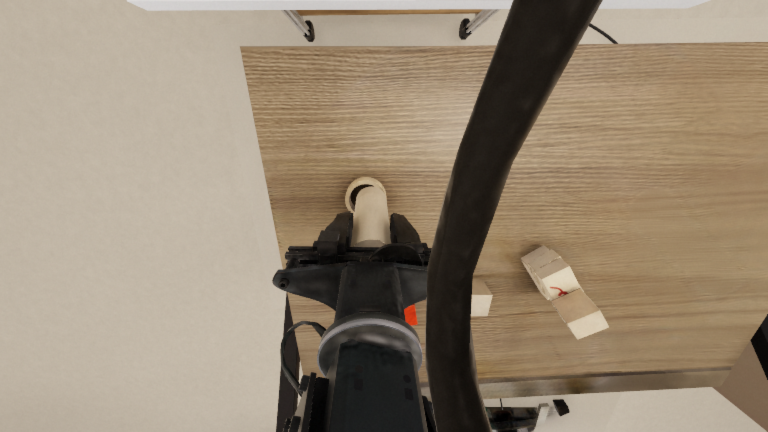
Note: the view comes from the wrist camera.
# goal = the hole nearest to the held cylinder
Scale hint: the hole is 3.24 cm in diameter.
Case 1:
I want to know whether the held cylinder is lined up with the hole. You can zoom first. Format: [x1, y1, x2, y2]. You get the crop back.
[330, 160, 430, 260]
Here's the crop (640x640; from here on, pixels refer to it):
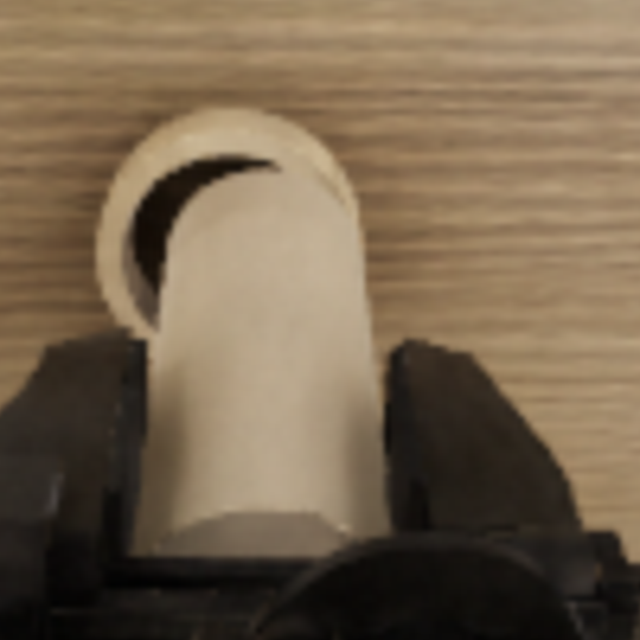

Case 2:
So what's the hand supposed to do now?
Swing the held cylinder's rear end 7° towards the camera, pivoting on its leading end. Shift the held cylinder 5 mm left and 2 mm away from the camera. Then slide it straight in.
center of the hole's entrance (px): [229, 259]
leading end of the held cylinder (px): [264, 259]
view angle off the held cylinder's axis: 25°
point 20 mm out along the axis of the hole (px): [225, 303]

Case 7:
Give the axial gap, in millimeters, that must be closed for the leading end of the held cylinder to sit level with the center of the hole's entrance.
Hard to tell at this size: roughly 0 to 20 mm. A closer look would help.
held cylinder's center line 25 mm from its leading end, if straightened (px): [262, 316]
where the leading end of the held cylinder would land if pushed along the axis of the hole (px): [264, 249]
